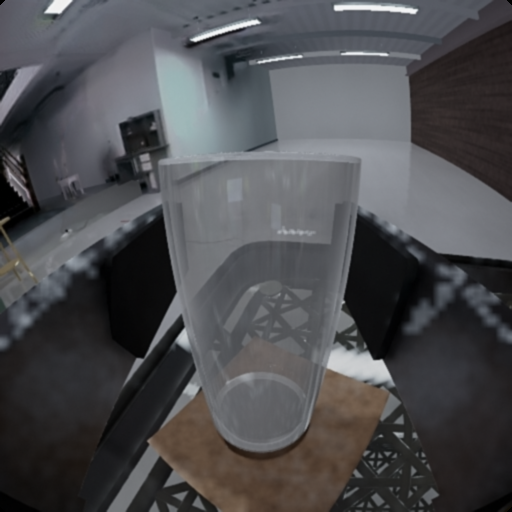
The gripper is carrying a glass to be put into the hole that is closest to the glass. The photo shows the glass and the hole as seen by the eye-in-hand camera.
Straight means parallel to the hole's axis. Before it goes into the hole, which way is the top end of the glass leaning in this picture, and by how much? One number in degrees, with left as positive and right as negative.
-8°
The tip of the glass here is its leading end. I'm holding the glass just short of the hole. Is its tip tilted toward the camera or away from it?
Toward the camera.
